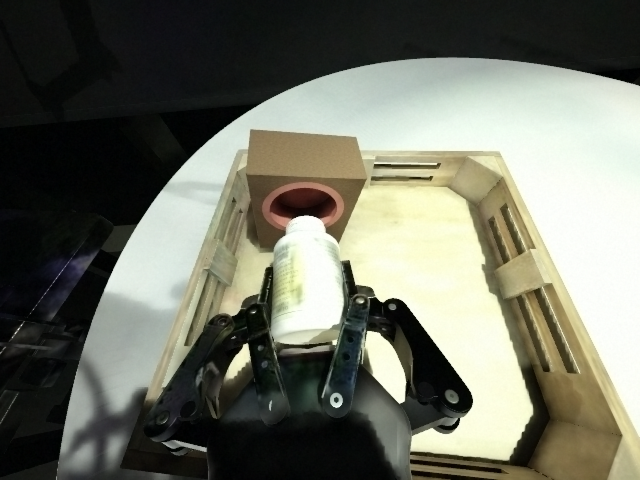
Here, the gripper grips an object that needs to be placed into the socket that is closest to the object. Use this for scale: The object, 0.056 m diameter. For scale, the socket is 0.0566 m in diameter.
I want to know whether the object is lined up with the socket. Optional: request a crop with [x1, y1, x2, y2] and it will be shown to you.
[210, 120, 450, 360]
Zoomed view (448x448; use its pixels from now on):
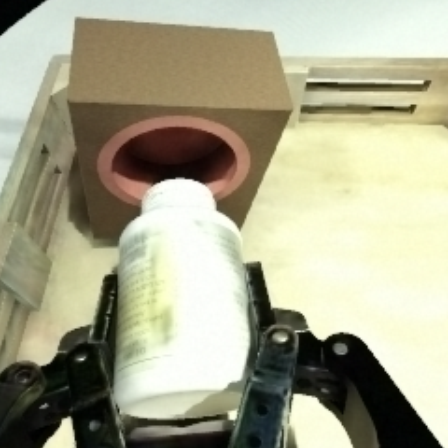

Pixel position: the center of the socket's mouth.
(175, 170)

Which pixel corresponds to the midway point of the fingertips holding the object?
(184, 279)

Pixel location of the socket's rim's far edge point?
(177, 204)

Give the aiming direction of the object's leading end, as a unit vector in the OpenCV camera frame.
[-0.08, -0.82, 0.57]

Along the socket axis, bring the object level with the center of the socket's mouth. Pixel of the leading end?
(178, 197)

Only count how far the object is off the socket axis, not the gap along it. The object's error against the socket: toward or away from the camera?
Away

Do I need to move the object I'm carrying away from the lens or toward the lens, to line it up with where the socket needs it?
I need to move it toward the lens.

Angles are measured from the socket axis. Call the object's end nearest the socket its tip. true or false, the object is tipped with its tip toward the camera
false

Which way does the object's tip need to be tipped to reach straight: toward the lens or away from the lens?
Toward the lens, by 5°.

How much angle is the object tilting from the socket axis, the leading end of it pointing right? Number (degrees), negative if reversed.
1

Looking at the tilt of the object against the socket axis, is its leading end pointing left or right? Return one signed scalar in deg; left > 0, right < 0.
-1
